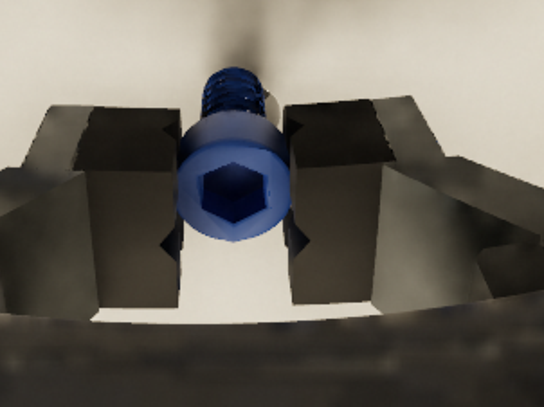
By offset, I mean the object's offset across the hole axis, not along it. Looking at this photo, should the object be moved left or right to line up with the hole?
It should be moved right.
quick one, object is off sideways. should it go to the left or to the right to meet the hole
to the right
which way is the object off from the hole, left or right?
left
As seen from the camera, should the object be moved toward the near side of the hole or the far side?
far
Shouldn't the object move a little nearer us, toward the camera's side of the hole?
No
